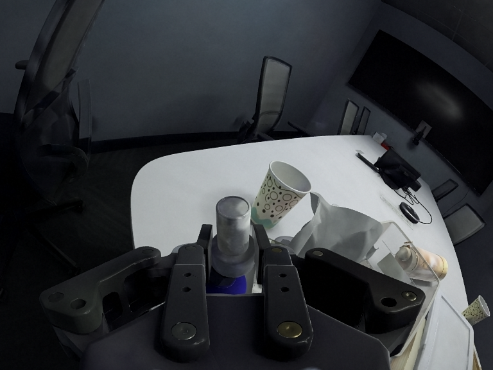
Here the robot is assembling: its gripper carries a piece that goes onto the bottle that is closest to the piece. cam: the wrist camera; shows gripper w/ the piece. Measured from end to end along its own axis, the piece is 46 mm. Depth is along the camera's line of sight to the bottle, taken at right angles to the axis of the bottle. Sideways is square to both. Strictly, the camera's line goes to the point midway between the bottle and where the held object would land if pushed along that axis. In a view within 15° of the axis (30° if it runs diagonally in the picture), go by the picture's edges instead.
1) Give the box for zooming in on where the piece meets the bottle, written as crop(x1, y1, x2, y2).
crop(180, 180, 310, 310)
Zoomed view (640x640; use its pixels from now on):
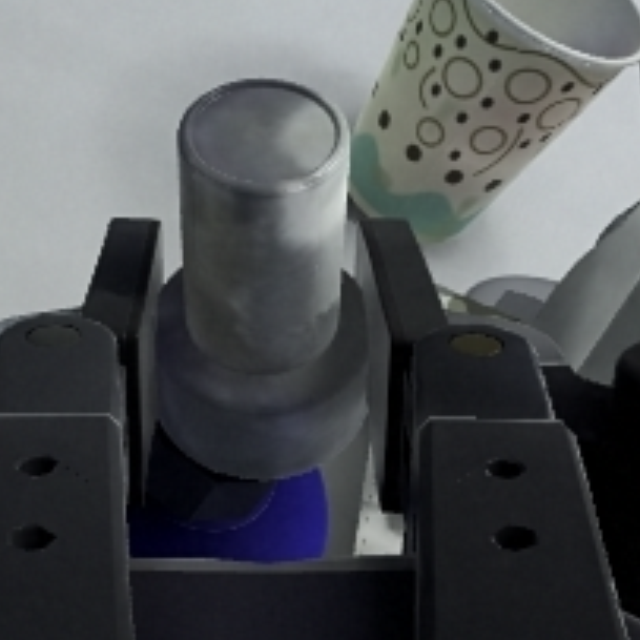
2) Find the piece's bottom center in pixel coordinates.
[261, 389]
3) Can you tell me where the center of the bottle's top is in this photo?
[227, 412]
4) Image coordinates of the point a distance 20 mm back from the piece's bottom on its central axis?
[262, 293]
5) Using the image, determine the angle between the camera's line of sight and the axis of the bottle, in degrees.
39
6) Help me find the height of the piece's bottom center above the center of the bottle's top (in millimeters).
6.0
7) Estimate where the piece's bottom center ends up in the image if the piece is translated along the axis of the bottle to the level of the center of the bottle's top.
[244, 412]
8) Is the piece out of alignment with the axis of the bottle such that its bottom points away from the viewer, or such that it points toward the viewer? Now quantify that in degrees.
11° away
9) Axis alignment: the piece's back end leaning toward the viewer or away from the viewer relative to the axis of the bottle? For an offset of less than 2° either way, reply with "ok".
toward
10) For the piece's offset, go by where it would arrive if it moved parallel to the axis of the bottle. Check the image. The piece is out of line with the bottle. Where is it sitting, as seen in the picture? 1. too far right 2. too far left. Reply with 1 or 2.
1
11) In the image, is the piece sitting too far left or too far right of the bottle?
Right
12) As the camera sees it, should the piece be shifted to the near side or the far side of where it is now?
the near side
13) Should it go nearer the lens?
Yes
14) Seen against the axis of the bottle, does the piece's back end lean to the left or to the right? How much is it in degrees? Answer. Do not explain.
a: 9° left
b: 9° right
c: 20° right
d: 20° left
d
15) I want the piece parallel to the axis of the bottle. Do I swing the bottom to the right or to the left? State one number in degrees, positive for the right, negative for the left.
-20
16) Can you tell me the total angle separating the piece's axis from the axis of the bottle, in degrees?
22
